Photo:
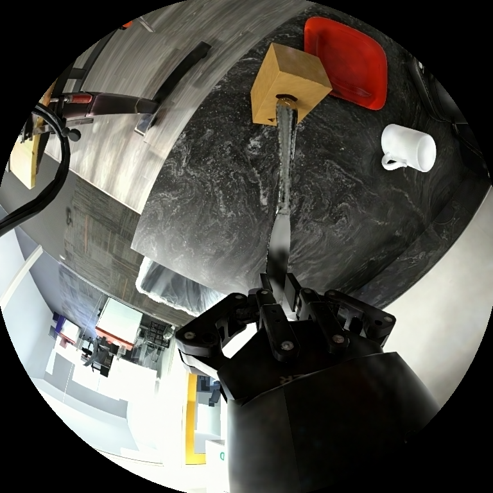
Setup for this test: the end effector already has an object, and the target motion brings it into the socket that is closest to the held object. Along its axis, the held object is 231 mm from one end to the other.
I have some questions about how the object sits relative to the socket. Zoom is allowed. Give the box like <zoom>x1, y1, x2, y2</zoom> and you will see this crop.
<zoom>240, 70, 340, 170</zoom>
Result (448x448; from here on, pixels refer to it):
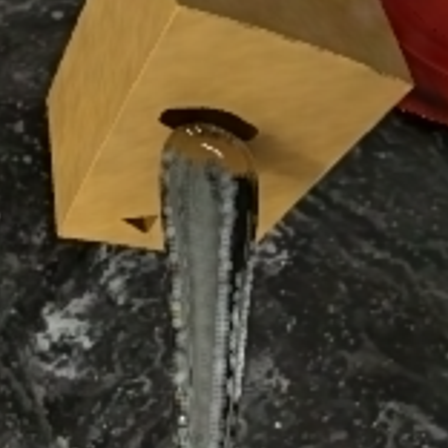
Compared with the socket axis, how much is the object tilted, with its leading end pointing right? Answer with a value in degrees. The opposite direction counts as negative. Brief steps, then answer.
Leading end at [209, 127]
50 mm back along its center line: [209, 318]
If it were straight, that would be at [239, 307]
The difference has a component of 32.6 px left
At about 5.01 px/mm, that's 32.6 / 5.01 = 6.5 mm
Its rear end leans asin(6.5 / 50) = 7° that way, so its leading end points right
Final answer: +7
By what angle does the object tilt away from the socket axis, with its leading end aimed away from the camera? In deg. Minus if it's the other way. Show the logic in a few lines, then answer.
If it were straight, the object would be seen about 48° from end-on
It's seen about 54° from end-on
Its rear end leans 54 - 48 = 6° away from the camera, so its leading end points toward the camera
Final answer: -6
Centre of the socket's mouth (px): [209, 124]
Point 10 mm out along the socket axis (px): [215, 156]
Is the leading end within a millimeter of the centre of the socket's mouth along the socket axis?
Yes
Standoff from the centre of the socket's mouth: 0.8 mm
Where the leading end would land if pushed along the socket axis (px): [208, 124]
